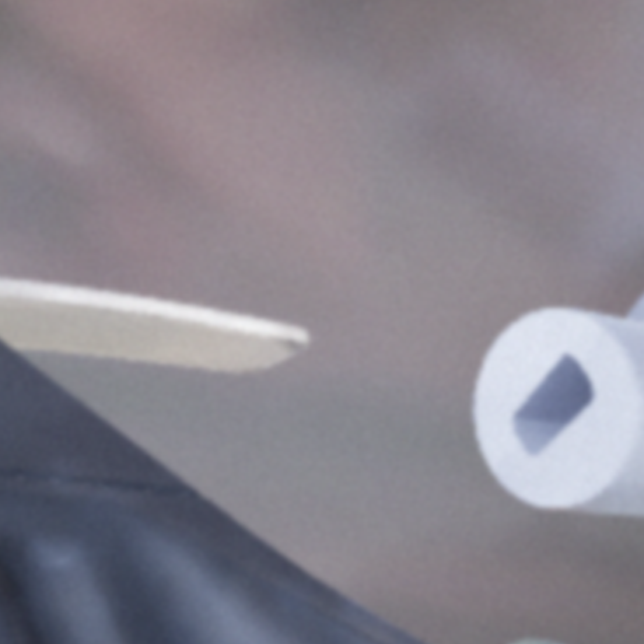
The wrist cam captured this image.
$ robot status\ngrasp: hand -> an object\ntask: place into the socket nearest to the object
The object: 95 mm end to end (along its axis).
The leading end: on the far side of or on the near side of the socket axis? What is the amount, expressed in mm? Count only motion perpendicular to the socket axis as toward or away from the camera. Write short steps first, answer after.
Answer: Leading end at x=291, y=351, socket at x=552, y=406
Gap along the axis ≈ 24.5 mm
Pushed straight in, it lands at x=488, y=380
Its miss has a component of 66.0 px to the far side
Scale that way ≈ 9.36 px/mm
Offset = 66.0 / 9.36 = 7.1 mm
Answer: 7.1 mm to the far side
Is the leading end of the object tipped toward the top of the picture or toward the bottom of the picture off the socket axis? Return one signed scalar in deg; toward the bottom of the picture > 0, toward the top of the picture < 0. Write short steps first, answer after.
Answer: Leading end at x=291, y=351
20 mm back along its center line: x=90, y=328
If it were straight, that would be at x=90, y=321
The difference has a component of 6.9 px toward the bottom of the picture
At about 14.34 px/mm, that's 6.9 / 14.34 = 0.5 mm
Its rear end leans asin(0.5 / 20) = 1° that way, so its leading end points toward the top of the picture
Answer: -1
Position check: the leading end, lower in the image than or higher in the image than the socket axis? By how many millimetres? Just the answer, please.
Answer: 1.5 mm higher
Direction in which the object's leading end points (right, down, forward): [0.74, 0.18, 0.65]
